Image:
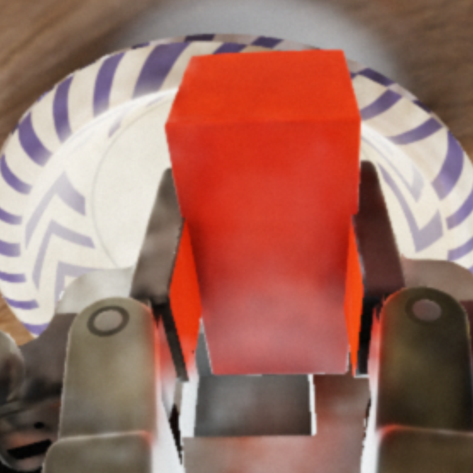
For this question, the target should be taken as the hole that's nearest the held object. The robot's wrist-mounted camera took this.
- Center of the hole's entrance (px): (247, 380)
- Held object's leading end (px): (279, 326)
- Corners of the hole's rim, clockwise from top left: (189, 333), (310, 330), (315, 435), (176, 436)
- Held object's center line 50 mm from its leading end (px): (267, 132)
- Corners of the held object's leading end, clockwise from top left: (221, 283), (340, 281), (347, 375), (209, 376)
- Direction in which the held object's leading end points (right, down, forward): [0.08, 0.70, 0.71]
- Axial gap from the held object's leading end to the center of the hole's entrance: 8.1 mm
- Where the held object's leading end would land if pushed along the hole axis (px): (280, 348)
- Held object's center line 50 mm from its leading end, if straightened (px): (270, 135)
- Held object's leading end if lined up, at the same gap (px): (245, 359)
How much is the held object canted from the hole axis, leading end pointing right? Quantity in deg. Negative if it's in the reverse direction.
1
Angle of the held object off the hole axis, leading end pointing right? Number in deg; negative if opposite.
1
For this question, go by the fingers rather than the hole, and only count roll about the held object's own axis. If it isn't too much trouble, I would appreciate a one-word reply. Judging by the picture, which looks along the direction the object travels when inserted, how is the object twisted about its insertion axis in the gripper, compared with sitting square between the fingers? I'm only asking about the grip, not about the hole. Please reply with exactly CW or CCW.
CW
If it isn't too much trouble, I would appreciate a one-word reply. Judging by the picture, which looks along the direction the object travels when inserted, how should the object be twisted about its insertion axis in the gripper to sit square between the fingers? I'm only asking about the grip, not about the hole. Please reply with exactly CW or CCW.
CCW
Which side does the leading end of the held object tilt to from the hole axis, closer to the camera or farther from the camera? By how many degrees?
Closer, 1°
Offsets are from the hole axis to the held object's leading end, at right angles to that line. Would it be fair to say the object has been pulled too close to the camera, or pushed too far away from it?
pushed
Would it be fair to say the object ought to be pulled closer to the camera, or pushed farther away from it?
pulled
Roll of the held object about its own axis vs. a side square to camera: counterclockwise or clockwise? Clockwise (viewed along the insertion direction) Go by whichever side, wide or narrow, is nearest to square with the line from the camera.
Clockwise
